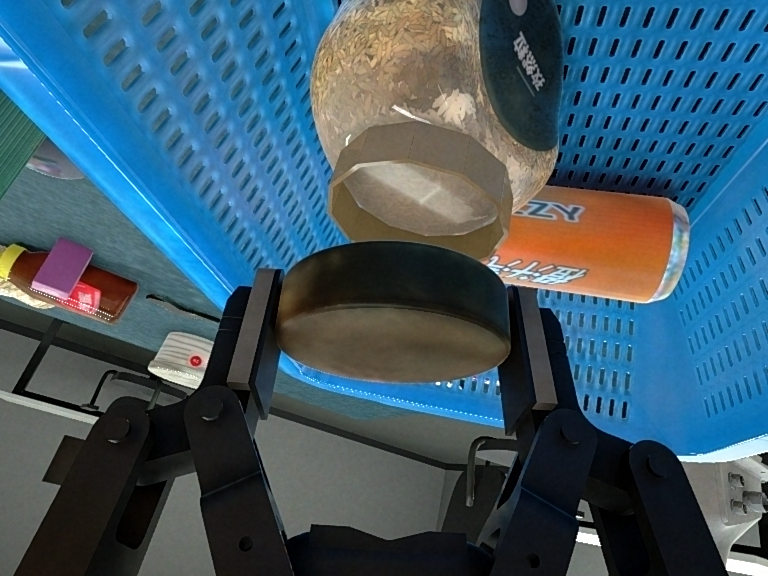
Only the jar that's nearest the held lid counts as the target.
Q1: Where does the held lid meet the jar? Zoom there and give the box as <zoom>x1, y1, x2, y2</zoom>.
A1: <zoom>160, 30, 570, 440</zoom>
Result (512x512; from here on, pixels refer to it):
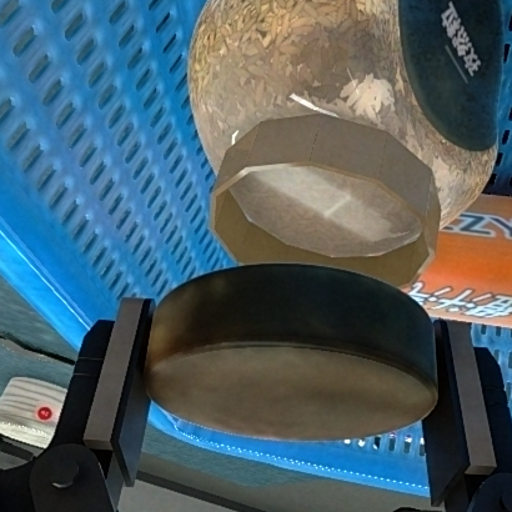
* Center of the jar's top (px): (317, 241)
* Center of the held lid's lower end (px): (292, 333)
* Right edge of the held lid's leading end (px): (427, 345)
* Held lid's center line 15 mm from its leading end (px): (289, 393)
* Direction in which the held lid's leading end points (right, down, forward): [0.06, -0.89, 0.44]
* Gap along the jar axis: 26.8 mm
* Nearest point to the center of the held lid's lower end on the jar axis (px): (295, 333)
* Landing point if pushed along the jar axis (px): (314, 242)
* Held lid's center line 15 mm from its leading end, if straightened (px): (278, 392)
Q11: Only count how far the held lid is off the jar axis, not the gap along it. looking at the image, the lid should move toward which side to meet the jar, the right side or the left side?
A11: the right side
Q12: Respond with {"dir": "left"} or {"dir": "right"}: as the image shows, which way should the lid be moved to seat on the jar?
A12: {"dir": "right"}
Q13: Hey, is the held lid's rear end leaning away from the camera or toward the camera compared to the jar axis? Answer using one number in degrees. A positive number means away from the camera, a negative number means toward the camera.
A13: -1
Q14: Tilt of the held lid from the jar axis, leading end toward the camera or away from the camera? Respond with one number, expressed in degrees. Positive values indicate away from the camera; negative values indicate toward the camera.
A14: 1
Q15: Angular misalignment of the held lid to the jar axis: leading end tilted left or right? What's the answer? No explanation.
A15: Left
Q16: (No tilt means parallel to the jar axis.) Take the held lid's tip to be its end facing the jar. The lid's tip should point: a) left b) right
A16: b
